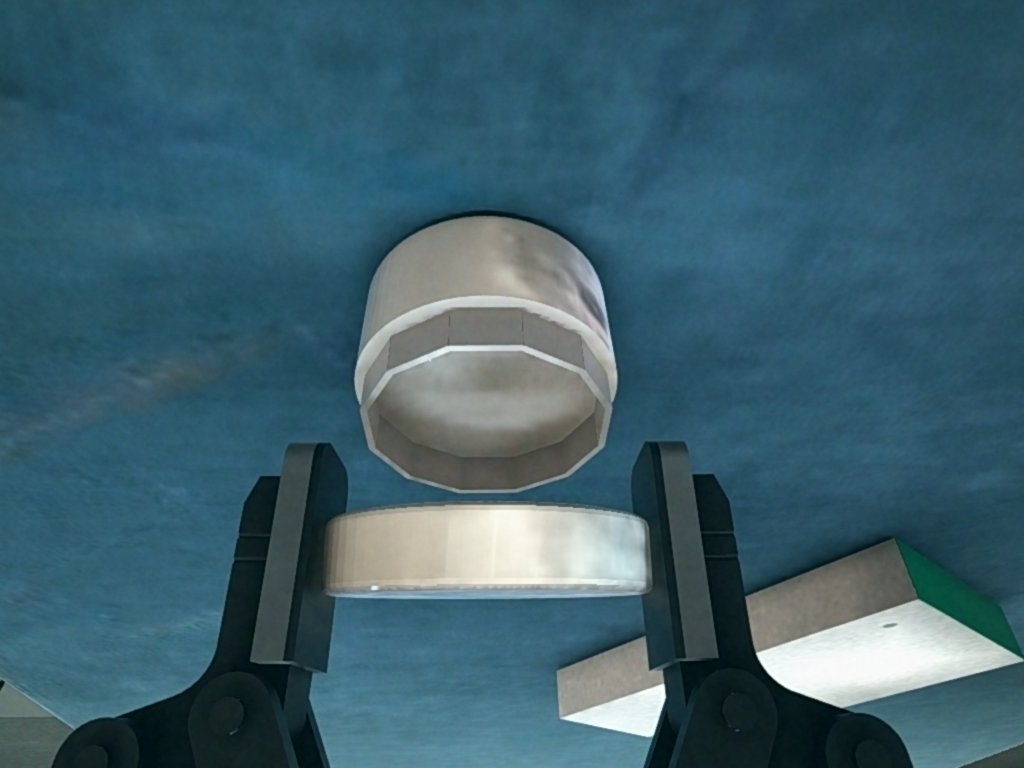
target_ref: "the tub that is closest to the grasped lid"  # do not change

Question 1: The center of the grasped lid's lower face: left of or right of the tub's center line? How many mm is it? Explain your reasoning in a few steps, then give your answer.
Leading end at [488, 524], tub at [487, 429]
Gap along the axis ≈ 22.5 mm
Pushed straight on, it lands at [487, 426]
Its miss has a component of 0.9 px right
Scale that way ≈ 4.83 px/mm
Offset = 0.9 / 4.83 = 0.2 mm
Answer: Right, 0.2 mm
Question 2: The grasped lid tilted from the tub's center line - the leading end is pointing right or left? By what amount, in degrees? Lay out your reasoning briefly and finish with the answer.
Leading end at [488, 524]
10 mm back along its center line: [488, 580]
If it were straight, that would be at [488, 575]
The difference has a component of 0.5 px left
At about 5.6 px/mm, that's 0.5 / 5.6 = 0.1 mm
Its back end leans asin(0.1 / 10) = 1° that way, so its leading end points right
Answer: Right, 1°
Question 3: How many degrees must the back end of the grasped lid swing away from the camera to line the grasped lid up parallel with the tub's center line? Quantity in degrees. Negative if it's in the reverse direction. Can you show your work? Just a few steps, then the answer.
If it were straight, the grasped lid would be seen about 61° from end-on
It's seen about 83° from end-on
Its back end leans 83 - 61 = 22° away from the camera, so its leading end points toward the camera
Answer: -22
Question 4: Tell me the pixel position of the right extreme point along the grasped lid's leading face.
[644, 523]
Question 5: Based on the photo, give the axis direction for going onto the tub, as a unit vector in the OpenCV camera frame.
[-0.03, -0.77, 0.64]
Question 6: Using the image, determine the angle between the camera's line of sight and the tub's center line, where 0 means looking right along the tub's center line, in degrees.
54°
